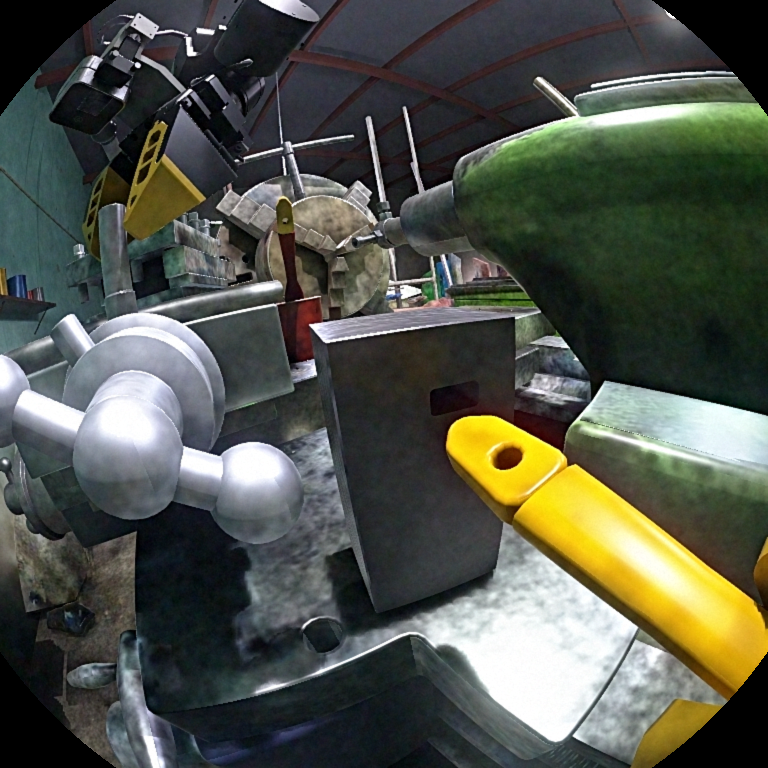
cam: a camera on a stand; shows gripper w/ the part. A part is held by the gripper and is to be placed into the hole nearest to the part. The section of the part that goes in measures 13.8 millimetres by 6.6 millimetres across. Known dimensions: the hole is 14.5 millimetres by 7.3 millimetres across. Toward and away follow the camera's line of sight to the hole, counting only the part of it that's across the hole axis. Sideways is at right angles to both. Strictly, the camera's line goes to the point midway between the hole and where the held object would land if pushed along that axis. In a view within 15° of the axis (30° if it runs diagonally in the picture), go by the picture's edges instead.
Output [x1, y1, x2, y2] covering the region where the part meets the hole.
[300, 340, 690, 730]
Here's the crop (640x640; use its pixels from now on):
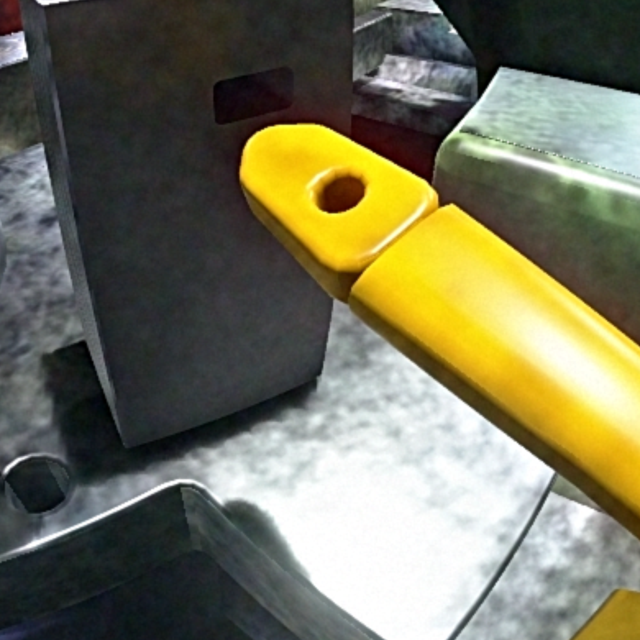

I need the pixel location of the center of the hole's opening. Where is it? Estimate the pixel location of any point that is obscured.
(255, 95)

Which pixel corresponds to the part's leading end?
(261, 149)

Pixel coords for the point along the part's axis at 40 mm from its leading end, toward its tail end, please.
(508, 339)

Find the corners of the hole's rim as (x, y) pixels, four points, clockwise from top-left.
(212, 82), (293, 64), (293, 107), (214, 126)

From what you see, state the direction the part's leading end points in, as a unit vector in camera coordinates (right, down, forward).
[-0.31, -0.27, 0.91]

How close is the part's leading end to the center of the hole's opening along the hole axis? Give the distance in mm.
15.0 mm

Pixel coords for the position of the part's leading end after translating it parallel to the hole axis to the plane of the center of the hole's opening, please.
(213, 111)

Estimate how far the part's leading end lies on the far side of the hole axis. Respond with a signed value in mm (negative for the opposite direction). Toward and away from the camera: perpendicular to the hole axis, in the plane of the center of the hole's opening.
-4.8

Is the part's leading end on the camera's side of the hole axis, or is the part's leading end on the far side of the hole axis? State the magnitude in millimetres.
camera's side, 4.8 mm

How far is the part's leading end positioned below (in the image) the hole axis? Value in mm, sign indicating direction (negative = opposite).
5.7

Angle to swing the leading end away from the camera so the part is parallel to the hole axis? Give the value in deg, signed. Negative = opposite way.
1

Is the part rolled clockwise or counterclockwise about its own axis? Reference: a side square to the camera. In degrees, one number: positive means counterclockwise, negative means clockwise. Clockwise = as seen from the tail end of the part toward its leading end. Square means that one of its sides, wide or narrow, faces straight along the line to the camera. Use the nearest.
-25

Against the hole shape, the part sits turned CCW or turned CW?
CCW

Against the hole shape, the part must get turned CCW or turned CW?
CW
